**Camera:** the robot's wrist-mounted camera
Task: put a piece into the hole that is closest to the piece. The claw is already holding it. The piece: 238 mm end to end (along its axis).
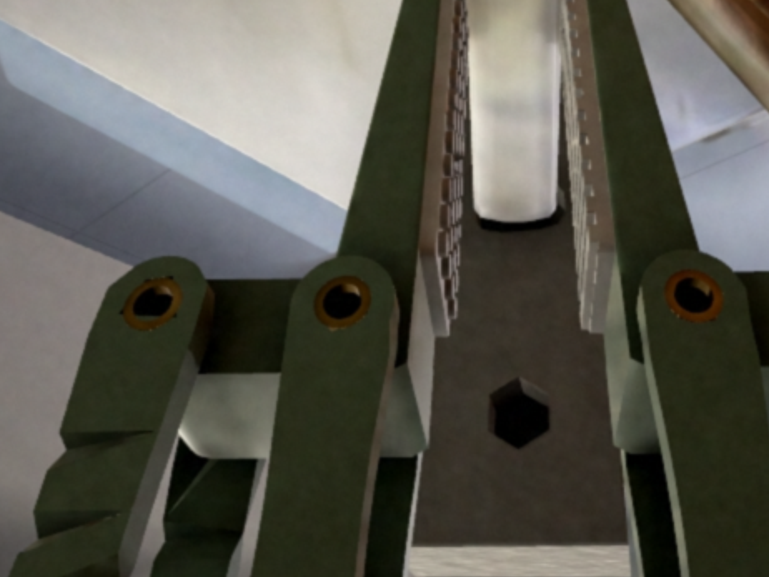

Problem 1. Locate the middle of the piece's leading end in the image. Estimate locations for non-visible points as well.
[515, 209]

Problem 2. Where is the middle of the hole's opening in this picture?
[519, 205]

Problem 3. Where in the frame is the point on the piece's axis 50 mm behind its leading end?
[514, 101]

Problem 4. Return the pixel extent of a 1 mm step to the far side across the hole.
3.0

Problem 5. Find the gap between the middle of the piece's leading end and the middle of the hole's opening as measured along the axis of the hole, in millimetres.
10.7 mm

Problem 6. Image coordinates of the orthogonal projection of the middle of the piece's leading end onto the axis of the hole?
[514, 184]

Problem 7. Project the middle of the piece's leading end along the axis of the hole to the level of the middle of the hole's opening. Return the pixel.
[519, 230]

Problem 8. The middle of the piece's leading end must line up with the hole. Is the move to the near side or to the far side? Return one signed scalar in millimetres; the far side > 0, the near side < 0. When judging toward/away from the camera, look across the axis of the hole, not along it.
+7.9

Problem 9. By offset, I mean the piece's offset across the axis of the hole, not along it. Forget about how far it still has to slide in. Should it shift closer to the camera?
No

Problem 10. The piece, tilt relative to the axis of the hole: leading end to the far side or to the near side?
far side

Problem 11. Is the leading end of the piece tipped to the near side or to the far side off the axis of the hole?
far side

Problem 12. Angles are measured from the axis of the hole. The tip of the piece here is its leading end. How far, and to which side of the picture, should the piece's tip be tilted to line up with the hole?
6° to the right

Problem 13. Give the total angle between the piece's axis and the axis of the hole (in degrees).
8 degrees
